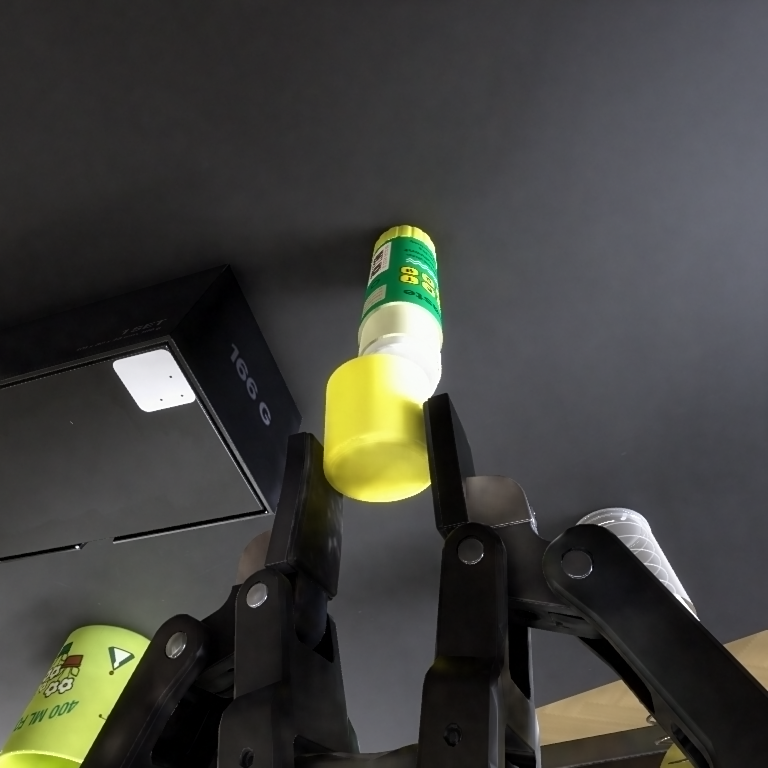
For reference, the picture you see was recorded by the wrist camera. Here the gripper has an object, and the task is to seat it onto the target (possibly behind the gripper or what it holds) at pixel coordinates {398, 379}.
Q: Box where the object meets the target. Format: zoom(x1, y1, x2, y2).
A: zoom(280, 300, 480, 500)
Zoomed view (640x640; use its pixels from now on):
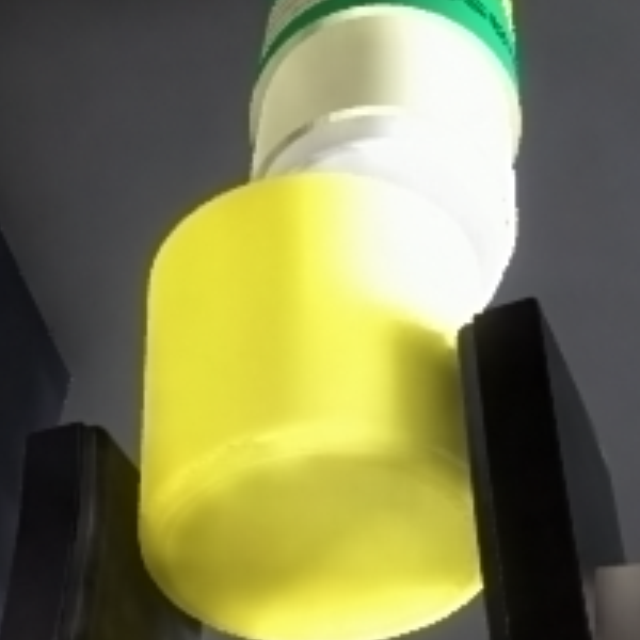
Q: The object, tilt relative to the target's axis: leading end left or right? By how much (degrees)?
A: left, 6 degrees
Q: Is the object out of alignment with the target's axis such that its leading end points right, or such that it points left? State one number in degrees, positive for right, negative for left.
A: -6
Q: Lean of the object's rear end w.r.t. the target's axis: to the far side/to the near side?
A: far side
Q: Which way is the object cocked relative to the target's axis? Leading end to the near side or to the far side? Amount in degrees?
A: near side, 12 degrees
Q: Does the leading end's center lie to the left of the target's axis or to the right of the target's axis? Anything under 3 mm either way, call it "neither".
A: left
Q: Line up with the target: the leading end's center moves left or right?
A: right
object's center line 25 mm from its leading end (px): (323, 512)
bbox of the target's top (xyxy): [250, 142, 506, 356]
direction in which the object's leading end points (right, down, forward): [-0.04, -0.71, 0.70]
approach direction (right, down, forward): [0.05, -0.55, 0.83]
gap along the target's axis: 7 mm
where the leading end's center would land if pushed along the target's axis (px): (318, 253)
